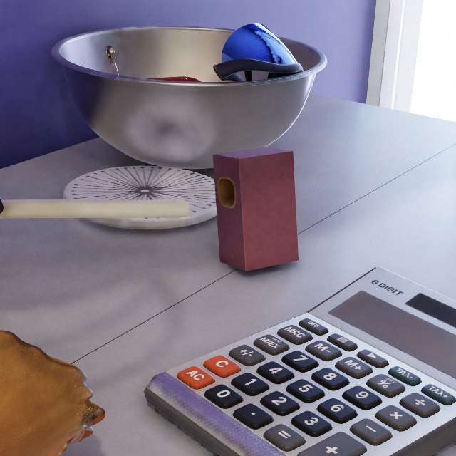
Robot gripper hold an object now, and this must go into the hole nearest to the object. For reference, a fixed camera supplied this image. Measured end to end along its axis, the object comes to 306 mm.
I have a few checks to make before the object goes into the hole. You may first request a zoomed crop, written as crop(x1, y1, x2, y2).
crop(130, 110, 290, 270)
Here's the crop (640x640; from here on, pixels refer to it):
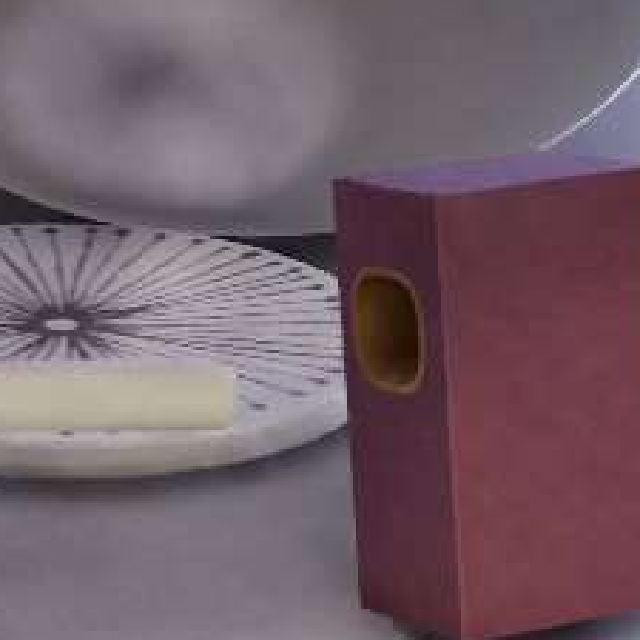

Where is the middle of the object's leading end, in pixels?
[221, 394]

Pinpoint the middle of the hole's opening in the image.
[387, 329]

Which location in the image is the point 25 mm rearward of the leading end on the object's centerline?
[50, 400]

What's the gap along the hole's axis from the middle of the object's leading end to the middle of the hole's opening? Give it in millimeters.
28.5 mm

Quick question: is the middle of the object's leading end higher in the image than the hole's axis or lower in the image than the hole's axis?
Lower

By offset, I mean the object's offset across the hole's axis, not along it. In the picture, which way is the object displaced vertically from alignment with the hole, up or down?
Down

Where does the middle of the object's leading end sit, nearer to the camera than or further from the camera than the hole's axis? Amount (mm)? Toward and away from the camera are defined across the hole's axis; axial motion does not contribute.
Nearer, 4.1 mm

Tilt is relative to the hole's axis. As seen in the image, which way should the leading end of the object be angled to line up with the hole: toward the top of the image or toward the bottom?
top

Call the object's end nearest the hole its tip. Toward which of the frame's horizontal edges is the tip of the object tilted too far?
Toward the bottom edge
